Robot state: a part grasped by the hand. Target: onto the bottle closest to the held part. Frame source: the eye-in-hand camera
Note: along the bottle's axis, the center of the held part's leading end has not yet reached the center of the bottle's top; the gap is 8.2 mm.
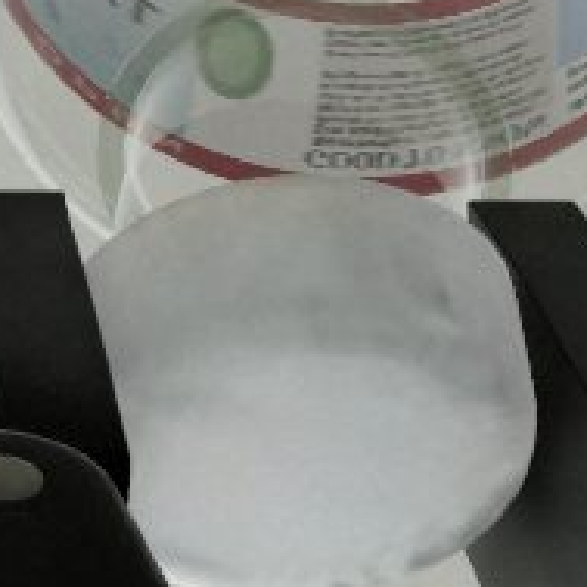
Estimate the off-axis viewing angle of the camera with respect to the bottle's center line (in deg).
33.2°
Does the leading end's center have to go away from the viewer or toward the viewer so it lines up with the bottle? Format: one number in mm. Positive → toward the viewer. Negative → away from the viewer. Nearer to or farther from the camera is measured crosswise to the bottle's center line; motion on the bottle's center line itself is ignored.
+0.4
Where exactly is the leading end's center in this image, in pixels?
[279, 328]
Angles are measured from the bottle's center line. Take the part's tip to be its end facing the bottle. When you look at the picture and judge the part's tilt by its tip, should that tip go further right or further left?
The tip should go further right.
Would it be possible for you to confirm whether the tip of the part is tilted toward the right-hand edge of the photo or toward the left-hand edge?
It is tilted toward the left-hand edge.
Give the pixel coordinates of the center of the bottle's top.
[284, 250]
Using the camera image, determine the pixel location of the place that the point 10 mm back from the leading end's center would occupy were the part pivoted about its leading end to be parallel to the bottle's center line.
[262, 423]
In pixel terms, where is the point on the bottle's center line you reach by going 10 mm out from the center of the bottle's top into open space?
[268, 338]
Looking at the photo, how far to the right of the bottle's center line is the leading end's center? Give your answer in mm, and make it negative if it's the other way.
+0.5
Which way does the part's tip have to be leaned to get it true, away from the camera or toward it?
Away
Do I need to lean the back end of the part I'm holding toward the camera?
Yes.
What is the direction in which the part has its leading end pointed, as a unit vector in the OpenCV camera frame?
[0.03, -0.71, 0.70]
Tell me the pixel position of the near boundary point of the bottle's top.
[311, 101]
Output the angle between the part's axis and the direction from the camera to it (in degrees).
49.8°
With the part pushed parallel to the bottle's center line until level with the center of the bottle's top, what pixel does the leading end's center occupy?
[292, 257]
